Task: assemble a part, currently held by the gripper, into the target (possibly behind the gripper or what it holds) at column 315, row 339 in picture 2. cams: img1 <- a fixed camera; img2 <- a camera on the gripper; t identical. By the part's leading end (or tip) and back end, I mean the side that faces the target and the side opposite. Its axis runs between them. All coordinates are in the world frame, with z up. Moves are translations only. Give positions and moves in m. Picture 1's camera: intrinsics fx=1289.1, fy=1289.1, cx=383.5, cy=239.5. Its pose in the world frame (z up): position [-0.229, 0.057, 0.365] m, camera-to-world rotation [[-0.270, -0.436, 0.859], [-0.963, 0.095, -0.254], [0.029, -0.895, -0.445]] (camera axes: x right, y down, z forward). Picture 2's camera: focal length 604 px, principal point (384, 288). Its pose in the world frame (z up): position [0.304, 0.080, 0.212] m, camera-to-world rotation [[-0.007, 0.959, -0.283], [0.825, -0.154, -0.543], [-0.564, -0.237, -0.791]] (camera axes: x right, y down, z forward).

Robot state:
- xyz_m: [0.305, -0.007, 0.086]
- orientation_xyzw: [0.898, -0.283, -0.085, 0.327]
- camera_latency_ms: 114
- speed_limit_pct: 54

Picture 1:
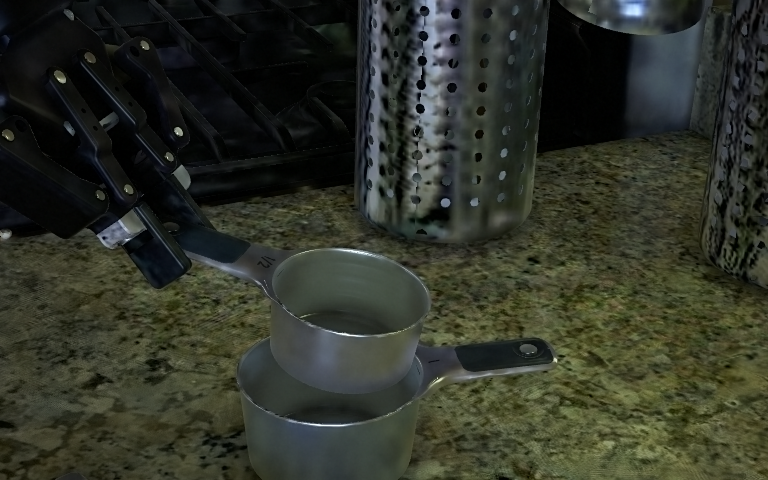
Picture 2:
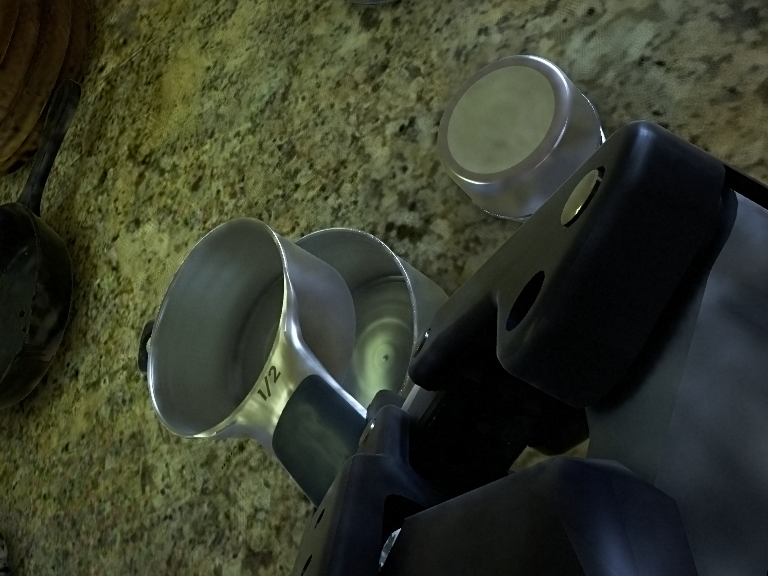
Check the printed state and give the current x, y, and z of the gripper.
[0.305, -0.007, 0.086]
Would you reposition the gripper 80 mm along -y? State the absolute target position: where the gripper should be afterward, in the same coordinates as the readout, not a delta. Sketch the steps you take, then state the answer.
Now at [0.305, -0.007, 0.086]
Move by [0.000, -0.080, 0.000]
x: 0.305 + 0.000 = 0.305
y: -0.007 - 0.080 = -0.087
z: 0.086 + 0.000 = 0.086
Answer: [0.305, -0.087, 0.086]
